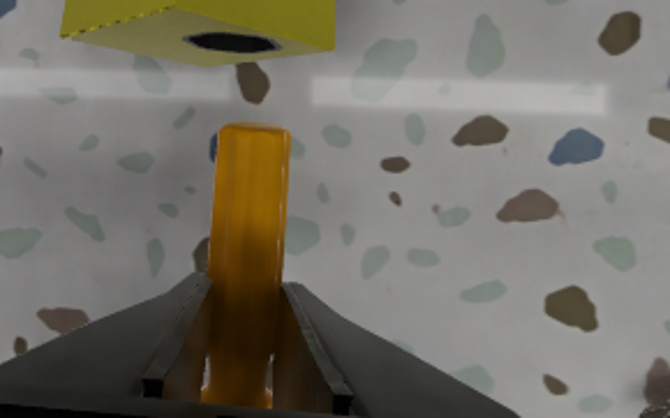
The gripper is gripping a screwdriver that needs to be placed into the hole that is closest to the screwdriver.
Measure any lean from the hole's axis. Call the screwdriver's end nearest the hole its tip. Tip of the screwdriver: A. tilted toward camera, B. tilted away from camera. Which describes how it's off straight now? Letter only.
A
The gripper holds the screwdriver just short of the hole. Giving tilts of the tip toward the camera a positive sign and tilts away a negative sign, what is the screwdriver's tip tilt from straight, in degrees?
+11°
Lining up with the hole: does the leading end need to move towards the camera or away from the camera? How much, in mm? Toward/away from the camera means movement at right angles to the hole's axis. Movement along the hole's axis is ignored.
Can't tell exactly from this view: somewhere between 10.0 mm towards and 2.0 mm away. A closer look or another angle would help.
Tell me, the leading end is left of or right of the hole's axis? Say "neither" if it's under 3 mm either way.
Right
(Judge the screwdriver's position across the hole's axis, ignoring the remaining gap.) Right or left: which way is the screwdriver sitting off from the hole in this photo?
right
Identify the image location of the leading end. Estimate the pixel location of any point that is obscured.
(255, 124)
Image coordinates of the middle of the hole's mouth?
(232, 43)
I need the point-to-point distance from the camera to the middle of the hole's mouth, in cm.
14.4 cm
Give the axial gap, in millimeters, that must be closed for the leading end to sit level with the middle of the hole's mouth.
19.2 mm
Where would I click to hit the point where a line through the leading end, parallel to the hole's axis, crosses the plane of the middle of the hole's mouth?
(260, 47)
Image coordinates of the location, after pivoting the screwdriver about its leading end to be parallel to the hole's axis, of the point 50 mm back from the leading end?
(240, 360)
